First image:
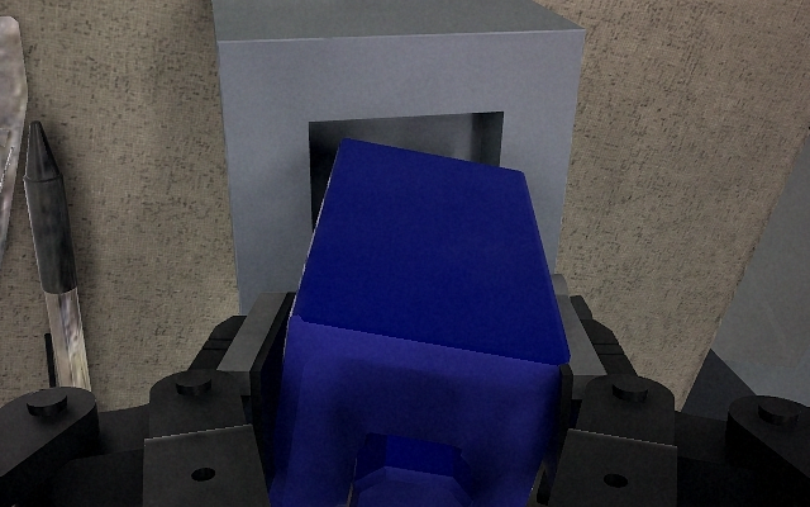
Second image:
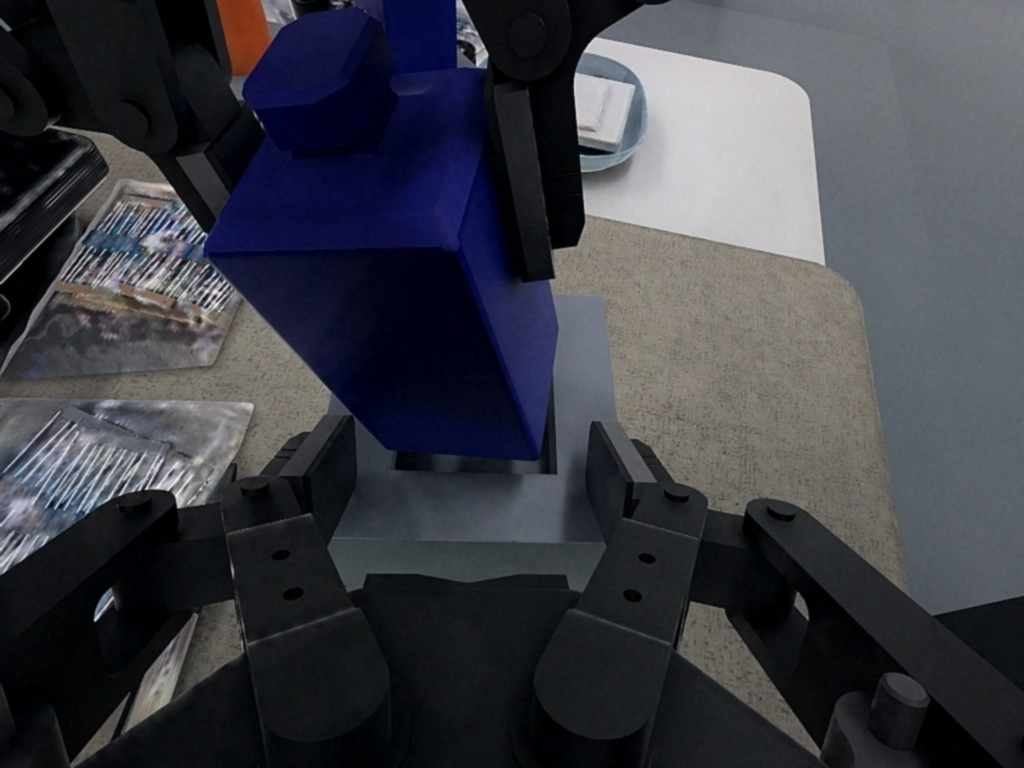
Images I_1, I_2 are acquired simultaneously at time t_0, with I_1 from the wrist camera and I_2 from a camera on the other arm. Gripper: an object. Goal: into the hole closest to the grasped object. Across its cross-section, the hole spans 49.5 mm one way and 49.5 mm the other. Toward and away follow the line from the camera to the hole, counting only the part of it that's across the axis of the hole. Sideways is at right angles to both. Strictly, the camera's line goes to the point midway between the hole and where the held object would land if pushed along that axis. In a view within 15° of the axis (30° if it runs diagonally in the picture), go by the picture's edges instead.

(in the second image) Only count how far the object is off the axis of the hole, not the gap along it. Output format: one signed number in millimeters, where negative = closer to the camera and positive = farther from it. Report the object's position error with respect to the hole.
-2.5
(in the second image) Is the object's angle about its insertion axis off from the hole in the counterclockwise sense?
No.
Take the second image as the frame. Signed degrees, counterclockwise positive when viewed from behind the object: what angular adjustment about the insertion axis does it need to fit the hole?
+9
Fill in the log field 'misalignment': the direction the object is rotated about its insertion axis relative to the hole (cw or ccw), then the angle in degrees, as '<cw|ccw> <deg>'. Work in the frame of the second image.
cw 9
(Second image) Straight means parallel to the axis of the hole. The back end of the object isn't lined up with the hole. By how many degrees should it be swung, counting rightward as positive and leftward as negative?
+15°
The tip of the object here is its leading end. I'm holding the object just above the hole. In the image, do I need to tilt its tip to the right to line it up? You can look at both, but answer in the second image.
No
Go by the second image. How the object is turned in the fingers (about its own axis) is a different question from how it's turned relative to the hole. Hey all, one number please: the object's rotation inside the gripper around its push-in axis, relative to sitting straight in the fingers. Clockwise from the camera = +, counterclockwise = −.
11°
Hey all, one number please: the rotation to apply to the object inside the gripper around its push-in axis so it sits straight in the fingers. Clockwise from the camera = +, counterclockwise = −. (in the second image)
-11°
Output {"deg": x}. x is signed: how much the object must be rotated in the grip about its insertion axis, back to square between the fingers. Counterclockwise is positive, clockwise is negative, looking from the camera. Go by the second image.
{"deg": 11}
